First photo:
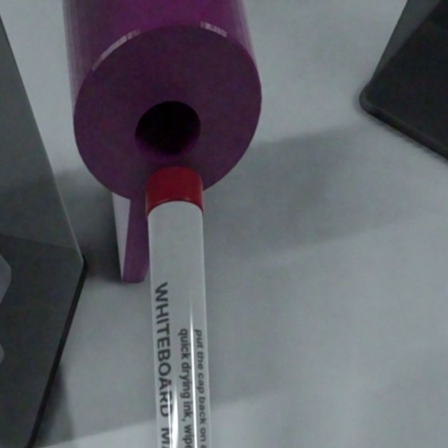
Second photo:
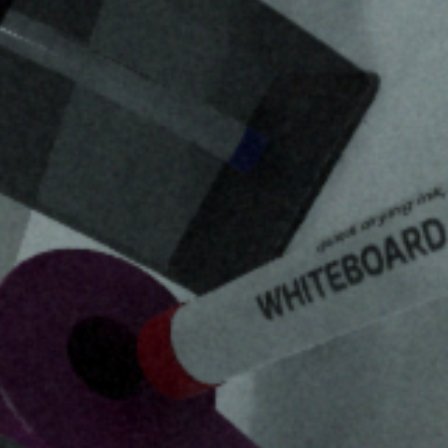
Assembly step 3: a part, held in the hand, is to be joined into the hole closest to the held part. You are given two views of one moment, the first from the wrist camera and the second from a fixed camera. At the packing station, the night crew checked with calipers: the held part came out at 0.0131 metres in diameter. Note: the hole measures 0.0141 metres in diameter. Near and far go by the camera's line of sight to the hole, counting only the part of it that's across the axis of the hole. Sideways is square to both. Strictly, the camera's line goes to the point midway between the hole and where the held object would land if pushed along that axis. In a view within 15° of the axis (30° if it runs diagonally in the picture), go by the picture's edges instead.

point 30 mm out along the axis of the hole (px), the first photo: (186, 261)
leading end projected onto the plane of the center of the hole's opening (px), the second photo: (149, 374)
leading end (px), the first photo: (173, 184)
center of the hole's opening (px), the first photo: (167, 134)
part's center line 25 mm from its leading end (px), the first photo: (178, 293)
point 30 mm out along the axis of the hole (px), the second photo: (220, 254)
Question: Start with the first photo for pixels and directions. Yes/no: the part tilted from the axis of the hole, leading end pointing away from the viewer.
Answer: no
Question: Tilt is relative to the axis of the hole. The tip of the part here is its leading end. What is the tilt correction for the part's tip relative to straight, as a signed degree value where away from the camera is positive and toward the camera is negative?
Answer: +9°
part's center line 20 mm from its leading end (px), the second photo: (265, 315)
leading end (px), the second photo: (170, 357)
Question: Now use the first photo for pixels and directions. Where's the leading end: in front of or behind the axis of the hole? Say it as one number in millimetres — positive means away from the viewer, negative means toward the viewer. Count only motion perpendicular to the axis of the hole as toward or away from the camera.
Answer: +7.1
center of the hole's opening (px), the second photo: (109, 356)
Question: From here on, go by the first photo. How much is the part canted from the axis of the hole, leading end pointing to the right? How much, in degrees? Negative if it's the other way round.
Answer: +6
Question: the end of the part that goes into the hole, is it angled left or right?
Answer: right
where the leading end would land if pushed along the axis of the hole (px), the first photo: (170, 162)
